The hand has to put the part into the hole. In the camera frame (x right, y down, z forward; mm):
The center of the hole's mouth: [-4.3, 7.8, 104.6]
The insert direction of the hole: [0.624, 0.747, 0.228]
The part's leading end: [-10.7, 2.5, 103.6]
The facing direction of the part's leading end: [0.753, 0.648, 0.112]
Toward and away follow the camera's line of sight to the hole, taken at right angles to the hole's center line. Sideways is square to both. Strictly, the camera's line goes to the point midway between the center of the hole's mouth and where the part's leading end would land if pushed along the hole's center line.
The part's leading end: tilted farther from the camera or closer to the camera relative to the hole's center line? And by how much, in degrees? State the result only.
Closer, 7.5°

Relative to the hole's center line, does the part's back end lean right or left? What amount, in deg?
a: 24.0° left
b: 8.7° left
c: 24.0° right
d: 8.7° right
b

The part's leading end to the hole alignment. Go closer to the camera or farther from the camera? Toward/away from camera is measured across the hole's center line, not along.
Closer
